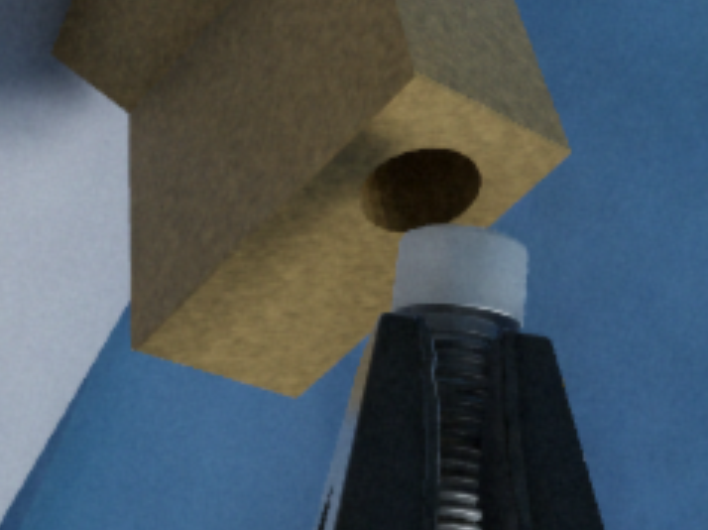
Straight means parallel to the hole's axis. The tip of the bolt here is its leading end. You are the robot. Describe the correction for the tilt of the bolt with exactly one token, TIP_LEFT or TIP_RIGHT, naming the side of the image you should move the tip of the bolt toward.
TIP_LEFT

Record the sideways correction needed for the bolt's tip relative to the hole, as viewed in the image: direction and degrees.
Left, 20°

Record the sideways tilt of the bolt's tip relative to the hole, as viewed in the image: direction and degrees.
Right, 20°

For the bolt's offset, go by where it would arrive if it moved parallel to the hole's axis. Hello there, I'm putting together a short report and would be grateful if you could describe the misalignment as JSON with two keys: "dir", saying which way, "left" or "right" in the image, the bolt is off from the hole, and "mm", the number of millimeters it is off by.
{"dir": "right", "mm": 3.2}

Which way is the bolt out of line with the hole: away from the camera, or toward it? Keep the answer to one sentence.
It is out of line toward the camera.

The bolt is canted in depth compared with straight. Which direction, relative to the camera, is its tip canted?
Toward the camera

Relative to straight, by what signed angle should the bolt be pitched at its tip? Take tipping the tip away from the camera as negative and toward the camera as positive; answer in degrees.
-20°

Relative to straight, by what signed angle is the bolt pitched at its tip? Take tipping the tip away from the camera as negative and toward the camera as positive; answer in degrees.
+20°
